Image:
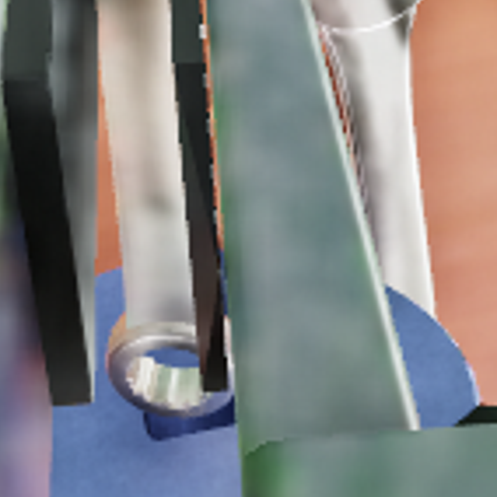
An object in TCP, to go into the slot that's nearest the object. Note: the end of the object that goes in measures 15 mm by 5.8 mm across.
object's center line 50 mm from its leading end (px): [140, 57]
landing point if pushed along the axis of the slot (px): [181, 414]
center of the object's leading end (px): [179, 403]
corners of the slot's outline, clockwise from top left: [138, 405], [271, 377], [285, 414], [149, 442]
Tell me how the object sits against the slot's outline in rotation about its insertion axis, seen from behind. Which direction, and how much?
Clockwise, 19 degrees
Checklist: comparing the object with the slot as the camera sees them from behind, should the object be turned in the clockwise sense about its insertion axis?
No
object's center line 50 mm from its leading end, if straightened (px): [135, 20]
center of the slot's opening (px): [211, 409]
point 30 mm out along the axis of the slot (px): [189, 196]
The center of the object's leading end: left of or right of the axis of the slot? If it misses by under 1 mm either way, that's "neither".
left
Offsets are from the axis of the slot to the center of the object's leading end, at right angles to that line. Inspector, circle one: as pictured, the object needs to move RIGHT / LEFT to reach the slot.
Right
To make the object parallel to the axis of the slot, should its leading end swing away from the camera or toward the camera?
toward
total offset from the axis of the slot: 3.5 mm
